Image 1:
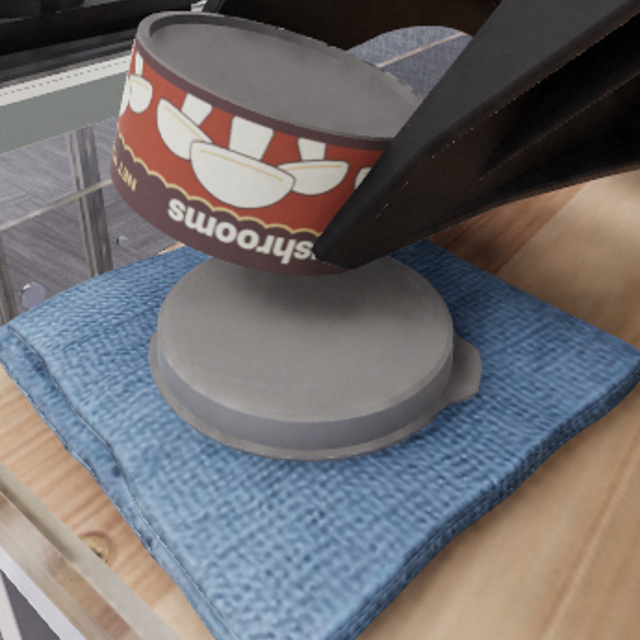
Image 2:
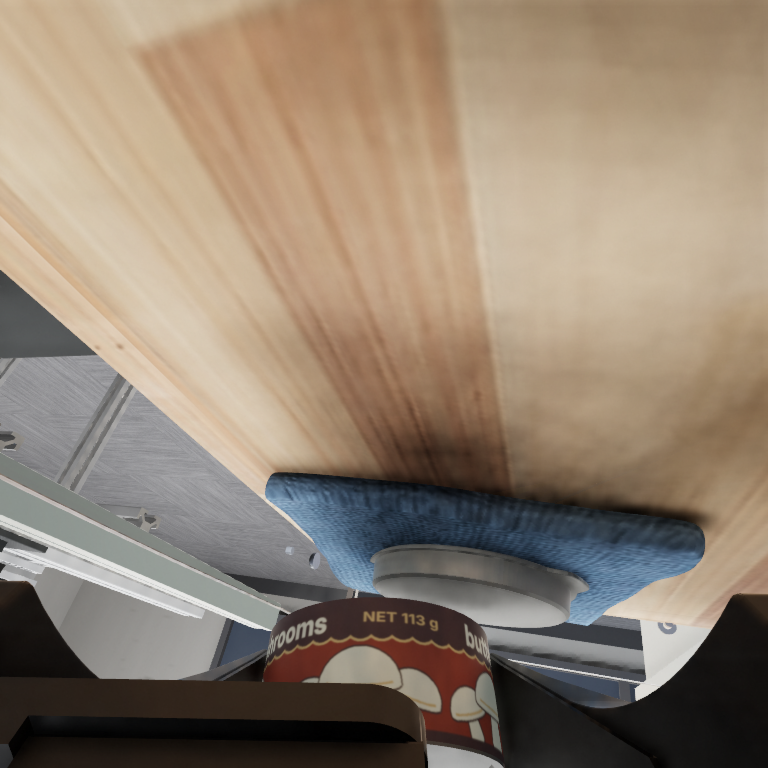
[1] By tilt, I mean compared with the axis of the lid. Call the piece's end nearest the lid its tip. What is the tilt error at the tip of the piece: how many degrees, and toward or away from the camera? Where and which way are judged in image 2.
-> 13.9° away from the camera
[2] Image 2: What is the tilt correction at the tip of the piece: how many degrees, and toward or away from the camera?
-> 13.9° toward the camera
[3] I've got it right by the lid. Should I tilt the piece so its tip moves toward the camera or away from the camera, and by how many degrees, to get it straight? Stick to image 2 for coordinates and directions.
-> Tip toward the camera, 13.9°
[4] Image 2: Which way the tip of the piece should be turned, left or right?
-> It should be turned to the right.
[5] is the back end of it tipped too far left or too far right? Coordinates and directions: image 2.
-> right
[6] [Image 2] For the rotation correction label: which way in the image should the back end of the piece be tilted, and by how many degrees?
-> Left, 10.1°
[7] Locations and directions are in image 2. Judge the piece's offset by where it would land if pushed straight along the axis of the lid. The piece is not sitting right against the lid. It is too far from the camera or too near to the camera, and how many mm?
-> Too near to the camera, by 4.7 mm.
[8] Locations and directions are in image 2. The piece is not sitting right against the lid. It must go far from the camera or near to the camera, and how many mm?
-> Far from the camera, by 4.7 mm.
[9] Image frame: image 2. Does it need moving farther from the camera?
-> Yes.
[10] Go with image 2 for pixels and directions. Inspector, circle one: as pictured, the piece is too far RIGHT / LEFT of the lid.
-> Left
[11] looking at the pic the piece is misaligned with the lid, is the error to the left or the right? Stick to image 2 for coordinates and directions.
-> to the left
